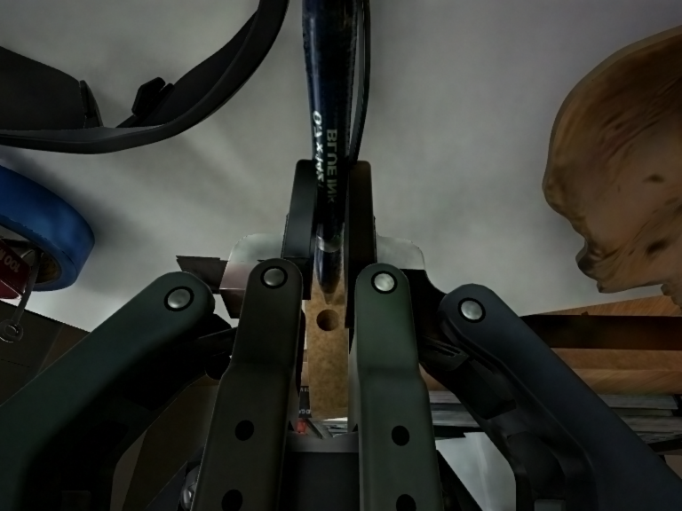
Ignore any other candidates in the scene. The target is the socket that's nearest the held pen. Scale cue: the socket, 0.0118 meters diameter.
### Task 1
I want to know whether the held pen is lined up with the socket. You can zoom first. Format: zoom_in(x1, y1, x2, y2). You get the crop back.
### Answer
zoom_in(280, 250, 380, 350)
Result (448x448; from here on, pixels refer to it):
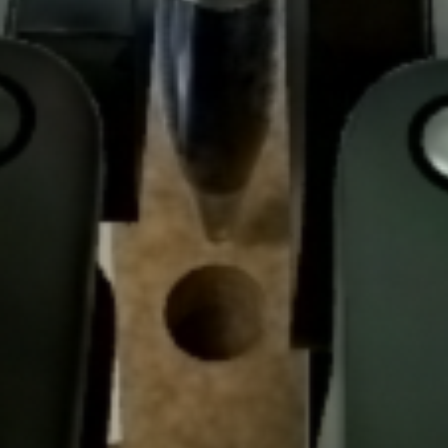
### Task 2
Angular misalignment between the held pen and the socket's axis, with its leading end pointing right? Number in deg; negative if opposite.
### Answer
-1
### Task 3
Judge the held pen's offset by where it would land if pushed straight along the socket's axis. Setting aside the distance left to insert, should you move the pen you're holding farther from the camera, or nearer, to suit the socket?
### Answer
Nearer
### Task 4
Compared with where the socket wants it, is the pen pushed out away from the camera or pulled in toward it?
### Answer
Pushed out
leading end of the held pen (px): (217, 234)
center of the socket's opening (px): (216, 311)
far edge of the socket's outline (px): (214, 264)
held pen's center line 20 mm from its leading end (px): (217, 145)
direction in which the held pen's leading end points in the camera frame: [-0.03, 0.56, 0.82]
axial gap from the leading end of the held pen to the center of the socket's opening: 5.0 mm
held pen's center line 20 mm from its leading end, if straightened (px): (214, 145)
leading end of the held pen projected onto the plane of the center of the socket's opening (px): (217, 254)
